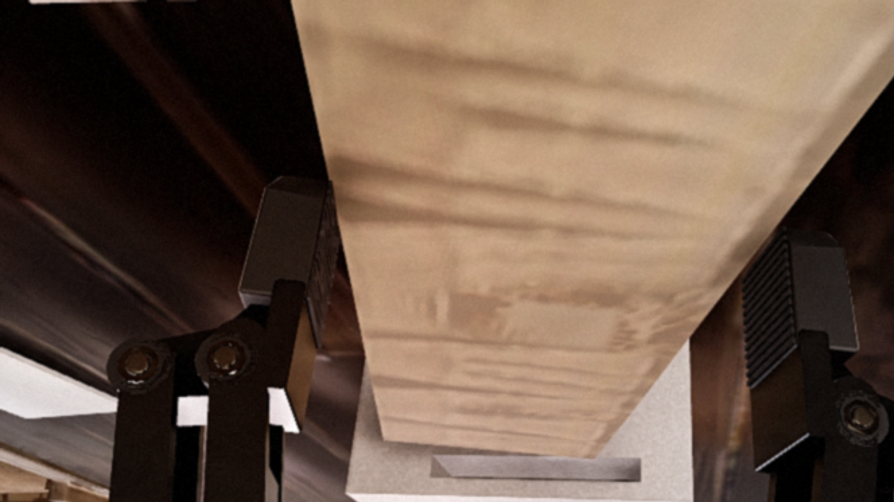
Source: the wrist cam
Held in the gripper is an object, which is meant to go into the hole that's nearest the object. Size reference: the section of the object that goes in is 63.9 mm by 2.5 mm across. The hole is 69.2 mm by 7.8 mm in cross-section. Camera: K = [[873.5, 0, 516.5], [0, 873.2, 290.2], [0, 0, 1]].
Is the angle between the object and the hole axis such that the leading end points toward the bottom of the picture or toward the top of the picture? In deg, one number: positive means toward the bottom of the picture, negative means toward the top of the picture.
-3
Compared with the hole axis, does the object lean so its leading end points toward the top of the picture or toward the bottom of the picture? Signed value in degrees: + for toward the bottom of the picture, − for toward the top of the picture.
-3
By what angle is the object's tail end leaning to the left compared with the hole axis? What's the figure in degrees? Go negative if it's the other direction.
-15
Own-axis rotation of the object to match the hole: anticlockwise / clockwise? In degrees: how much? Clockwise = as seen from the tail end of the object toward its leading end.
1 deg anticlockwise
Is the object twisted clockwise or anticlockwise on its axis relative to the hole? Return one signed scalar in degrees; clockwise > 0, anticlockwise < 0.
1
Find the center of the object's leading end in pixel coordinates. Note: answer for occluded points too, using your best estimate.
(490, 446)
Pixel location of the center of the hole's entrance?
(533, 468)
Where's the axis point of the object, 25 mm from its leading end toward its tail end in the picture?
(495, 425)
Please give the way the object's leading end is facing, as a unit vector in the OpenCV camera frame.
[-0.09, 0.39, 0.91]
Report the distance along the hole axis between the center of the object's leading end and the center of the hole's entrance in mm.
25 mm
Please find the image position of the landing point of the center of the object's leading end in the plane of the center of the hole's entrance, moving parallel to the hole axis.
(504, 467)
